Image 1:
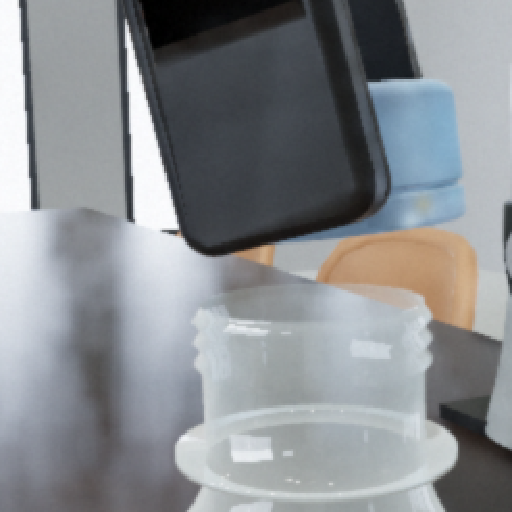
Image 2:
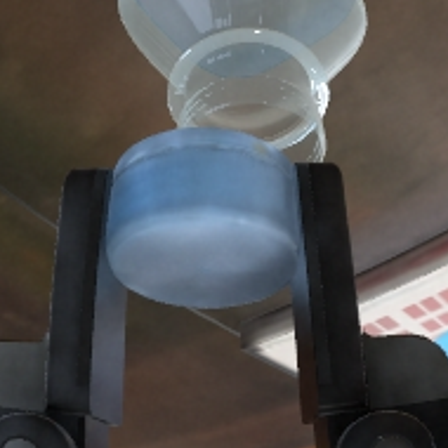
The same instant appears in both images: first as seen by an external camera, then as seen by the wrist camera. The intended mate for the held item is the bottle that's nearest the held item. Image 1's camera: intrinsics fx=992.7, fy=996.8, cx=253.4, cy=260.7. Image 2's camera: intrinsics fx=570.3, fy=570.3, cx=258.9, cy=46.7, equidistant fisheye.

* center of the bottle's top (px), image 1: (311, 305)
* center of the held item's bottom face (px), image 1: (335, 229)
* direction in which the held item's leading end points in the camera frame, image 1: [0.11, 0.99, 0.09]
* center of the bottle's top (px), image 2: (251, 155)
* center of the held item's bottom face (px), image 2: (205, 187)
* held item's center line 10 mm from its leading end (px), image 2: (204, 238)
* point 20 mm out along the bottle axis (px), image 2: (256, 248)
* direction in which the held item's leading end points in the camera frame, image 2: [-0.04, -0.63, 0.77]
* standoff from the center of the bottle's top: 0.0079 m
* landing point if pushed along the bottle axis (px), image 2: (206, 154)
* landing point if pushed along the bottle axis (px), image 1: (336, 294)

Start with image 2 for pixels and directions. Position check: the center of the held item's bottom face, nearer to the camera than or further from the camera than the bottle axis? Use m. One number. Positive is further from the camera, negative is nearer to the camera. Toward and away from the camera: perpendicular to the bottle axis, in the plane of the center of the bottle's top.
-0.0006

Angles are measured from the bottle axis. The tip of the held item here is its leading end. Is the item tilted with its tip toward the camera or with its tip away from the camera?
It's tilted 5° with its tip toward the camera.

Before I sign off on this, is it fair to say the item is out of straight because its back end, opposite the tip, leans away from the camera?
Yes
